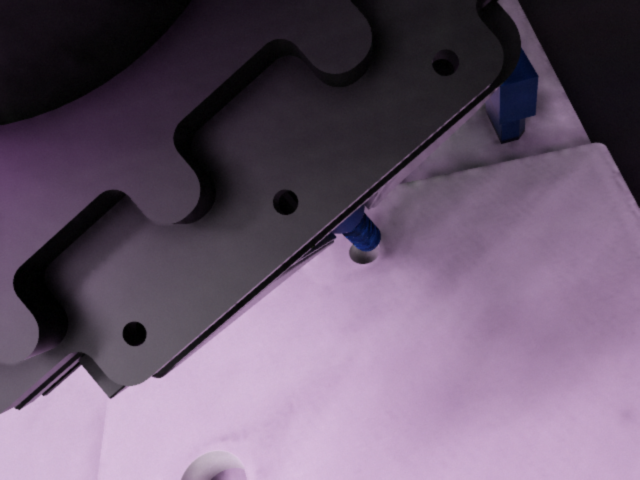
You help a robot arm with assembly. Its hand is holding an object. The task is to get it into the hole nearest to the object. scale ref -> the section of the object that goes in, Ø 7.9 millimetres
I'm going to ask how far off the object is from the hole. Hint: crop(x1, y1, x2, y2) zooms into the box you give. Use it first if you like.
crop(310, 160, 450, 300)
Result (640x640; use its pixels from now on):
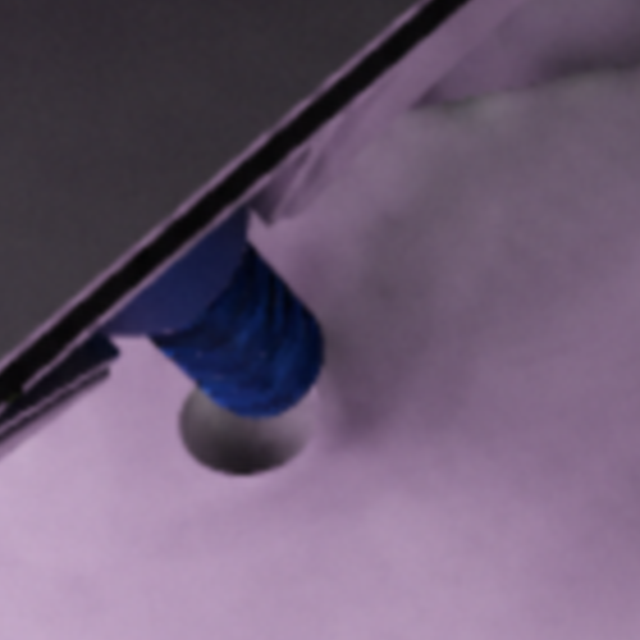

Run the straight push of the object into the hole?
Not yet. Tilt the object's tail end 13.0° right and 13.2° to the far side, pivoting on its leading end. Move the object 1.7 mm left and 2.5 mm to the far side. Then push it straight in.
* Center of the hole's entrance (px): (248, 415)
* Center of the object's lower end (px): (261, 356)
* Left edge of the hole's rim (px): (181, 433)
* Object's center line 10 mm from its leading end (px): (205, 297)
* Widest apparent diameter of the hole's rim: 138 px
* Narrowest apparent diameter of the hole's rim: 109 px
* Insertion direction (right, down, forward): [0.21, 0.59, 0.78]
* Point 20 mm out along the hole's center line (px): (193, 214)
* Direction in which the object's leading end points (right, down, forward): [0.38, 0.33, 0.86]
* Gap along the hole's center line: 8.8 mm
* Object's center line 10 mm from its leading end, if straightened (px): (234, 252)
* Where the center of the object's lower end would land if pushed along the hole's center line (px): (283, 439)
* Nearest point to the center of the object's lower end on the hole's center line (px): (225, 331)
